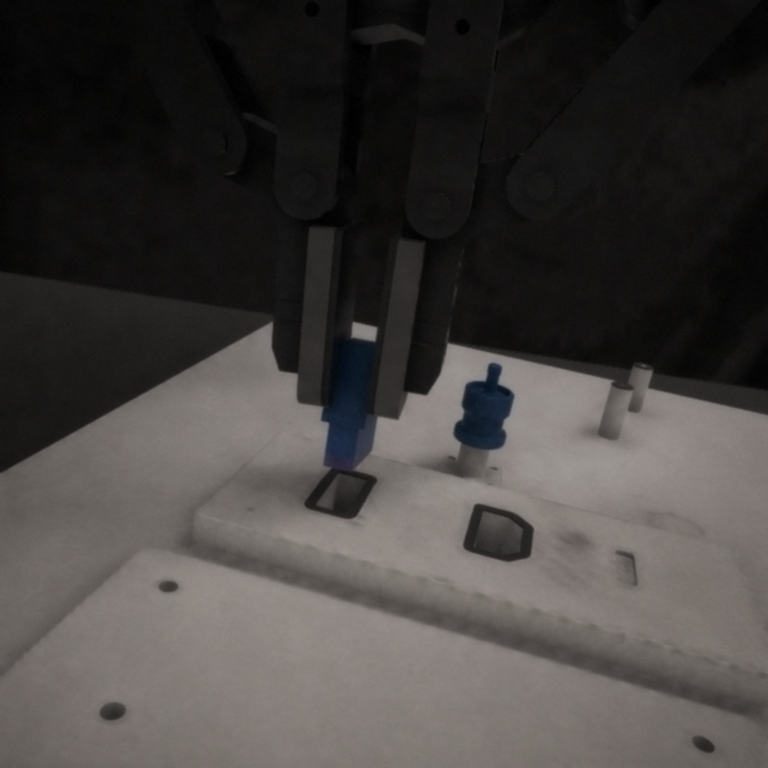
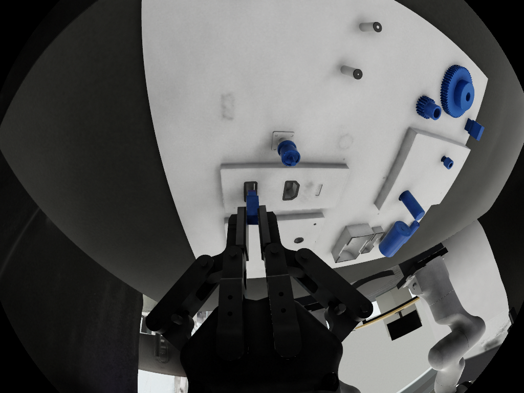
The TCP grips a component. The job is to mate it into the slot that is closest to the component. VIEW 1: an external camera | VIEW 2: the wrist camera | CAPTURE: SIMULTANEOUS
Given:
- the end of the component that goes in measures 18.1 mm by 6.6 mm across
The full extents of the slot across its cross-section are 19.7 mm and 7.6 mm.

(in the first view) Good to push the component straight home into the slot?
Not yet. Swing the component's rear end 6 degrees toward the camera, pivoting on its leading end. Then slide it straight in.

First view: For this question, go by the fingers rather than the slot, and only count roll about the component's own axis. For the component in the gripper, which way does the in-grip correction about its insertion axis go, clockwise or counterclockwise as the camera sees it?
counterclockwise

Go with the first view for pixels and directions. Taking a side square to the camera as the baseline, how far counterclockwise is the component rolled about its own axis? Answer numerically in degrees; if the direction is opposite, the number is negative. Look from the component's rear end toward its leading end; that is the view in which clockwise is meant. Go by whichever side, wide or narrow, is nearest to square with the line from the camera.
-13

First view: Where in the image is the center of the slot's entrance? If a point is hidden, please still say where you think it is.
[342, 491]

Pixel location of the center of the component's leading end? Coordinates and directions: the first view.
[348, 458]

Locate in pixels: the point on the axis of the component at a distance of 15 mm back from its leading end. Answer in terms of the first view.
[358, 395]

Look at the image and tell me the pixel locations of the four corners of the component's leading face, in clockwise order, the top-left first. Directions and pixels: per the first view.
[323, 466], [345, 445], [372, 451], [351, 472]

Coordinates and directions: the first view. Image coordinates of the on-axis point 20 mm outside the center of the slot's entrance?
[355, 411]

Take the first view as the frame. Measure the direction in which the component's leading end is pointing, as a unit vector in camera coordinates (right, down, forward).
[-0.16, 0.96, 0.22]

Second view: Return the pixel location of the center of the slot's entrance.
[250, 192]

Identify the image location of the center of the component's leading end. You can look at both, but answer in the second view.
[251, 198]

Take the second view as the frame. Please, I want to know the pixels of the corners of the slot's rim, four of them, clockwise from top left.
[246, 183], [255, 183], [254, 200], [246, 200]

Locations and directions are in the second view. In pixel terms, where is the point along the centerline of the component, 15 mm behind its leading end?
[252, 209]

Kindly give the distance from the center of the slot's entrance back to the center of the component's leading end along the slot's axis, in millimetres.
8.4

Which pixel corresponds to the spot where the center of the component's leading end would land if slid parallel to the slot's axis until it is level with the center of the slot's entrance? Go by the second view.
[250, 192]

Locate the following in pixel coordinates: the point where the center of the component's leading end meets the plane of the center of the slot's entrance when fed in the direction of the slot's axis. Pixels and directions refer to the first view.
[343, 491]

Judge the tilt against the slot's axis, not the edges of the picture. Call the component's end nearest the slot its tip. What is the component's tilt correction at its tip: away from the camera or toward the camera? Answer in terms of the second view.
The tip needs 6° toward the camera.

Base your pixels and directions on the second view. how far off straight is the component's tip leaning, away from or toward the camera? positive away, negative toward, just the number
+6°
